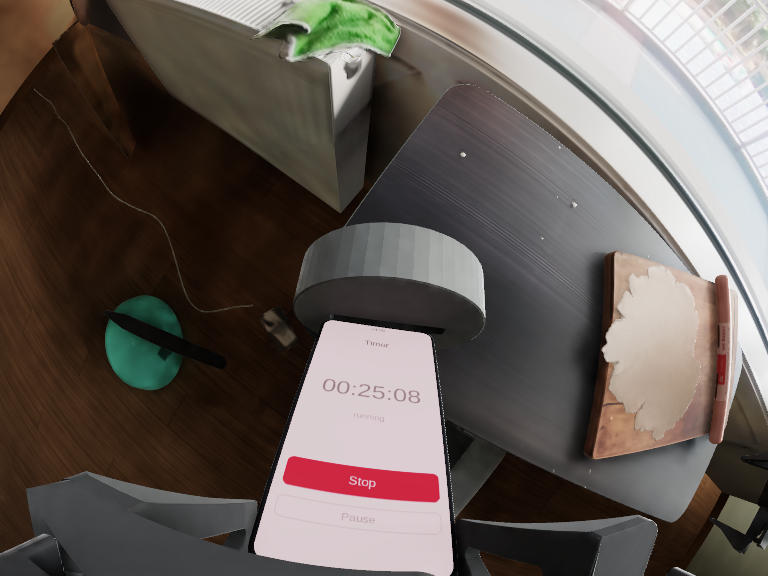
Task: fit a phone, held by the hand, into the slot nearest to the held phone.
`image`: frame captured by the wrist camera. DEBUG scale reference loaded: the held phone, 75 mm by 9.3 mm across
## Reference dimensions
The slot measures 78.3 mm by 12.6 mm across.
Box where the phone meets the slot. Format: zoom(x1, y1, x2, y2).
zoom(240, 246, 570, 576)
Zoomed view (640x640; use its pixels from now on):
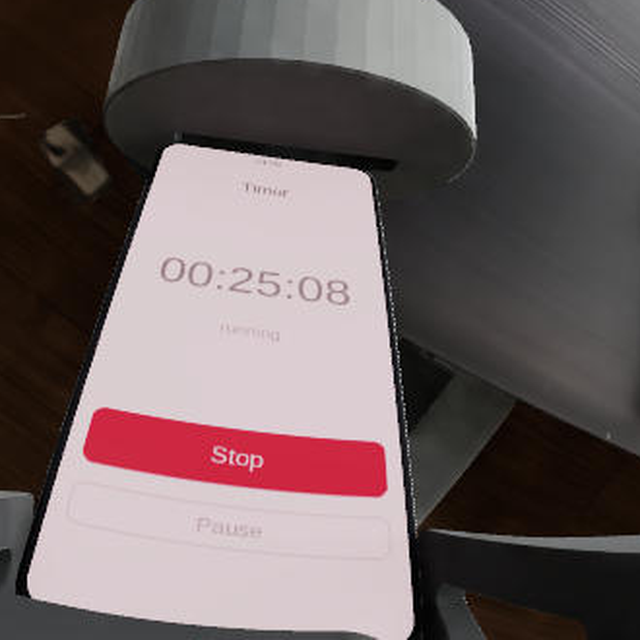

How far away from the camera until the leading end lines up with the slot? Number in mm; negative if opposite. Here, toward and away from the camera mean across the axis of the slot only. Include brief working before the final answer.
Leading end at (267,163), slot at (287,153)
Gap along the axis ≈ 3.8 mm
Pushed straight in, it lands at (268,153)
Its miss has a component of 2.1 px away from the camera
Scale that way ≈ 1.03 px/mm
Offset = 2.1 / 1.03 = 2.0 mm
Final answer: -2.0

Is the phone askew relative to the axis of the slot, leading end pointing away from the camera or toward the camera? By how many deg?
Away, 35°

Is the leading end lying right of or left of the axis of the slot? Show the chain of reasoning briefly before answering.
Leading end at (267,163), slot at (287,153)
Gap along the axis ≈ 3.8 mm
Pushed straight in, it lands at (268,153)
Its miss has a component of 18.9 px left
Scale that way ≈ 2.87 px/mm
Offset = 18.9 / 2.87 = 6.6 mm
Final answer: Left

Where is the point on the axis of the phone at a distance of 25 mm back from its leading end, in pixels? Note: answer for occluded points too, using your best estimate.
(262,208)

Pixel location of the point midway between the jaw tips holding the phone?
(225,552)

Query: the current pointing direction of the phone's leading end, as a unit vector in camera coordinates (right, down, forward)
[0.04, -0.45, 0.89]

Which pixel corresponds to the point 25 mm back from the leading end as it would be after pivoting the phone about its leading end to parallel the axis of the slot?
(259,233)
